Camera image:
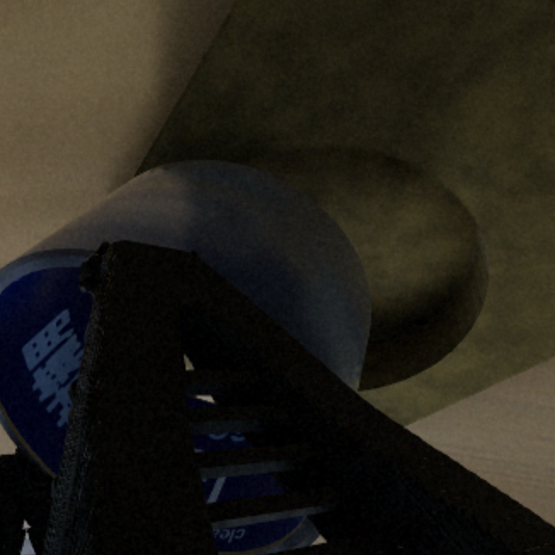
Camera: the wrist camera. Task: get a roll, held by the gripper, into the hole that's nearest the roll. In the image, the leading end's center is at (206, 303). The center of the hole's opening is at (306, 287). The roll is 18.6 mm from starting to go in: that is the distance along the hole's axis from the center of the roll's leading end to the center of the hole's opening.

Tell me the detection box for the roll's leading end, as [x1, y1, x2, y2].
[86, 159, 369, 414]
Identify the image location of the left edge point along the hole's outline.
(173, 247)
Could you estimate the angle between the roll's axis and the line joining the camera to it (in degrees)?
37 deg
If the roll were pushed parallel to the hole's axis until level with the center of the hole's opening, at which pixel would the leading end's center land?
(222, 271)
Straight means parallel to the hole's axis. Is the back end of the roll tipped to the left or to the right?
left
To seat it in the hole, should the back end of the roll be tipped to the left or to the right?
right
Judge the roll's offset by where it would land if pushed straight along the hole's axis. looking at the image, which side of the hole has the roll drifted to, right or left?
left
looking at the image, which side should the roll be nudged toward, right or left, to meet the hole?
right
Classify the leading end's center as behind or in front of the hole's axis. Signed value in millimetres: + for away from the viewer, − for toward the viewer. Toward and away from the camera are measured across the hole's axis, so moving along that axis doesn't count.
3.5
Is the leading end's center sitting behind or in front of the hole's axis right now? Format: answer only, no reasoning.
behind
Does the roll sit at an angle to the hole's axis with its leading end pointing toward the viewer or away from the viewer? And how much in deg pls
away, 2 deg
